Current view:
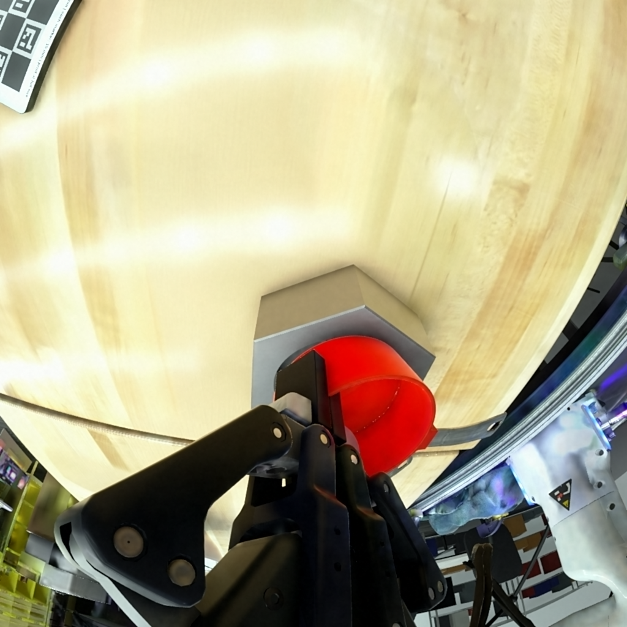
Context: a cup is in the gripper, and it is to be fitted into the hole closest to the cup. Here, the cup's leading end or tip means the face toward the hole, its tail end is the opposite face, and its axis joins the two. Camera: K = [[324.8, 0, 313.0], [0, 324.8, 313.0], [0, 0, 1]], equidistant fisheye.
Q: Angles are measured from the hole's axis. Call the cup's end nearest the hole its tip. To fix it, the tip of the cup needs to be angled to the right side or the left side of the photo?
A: It needs to be angled to the right side.

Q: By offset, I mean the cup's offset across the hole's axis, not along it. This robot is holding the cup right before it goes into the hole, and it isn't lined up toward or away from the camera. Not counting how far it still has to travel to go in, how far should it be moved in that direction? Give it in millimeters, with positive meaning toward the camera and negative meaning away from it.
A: -6.8 mm

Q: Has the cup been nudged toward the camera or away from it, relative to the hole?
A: Toward it

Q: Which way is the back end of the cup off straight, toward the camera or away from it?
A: Toward the camera, by 8°.

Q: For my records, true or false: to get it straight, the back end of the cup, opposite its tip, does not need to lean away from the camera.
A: False

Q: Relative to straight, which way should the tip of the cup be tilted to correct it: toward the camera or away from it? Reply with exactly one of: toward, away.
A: toward
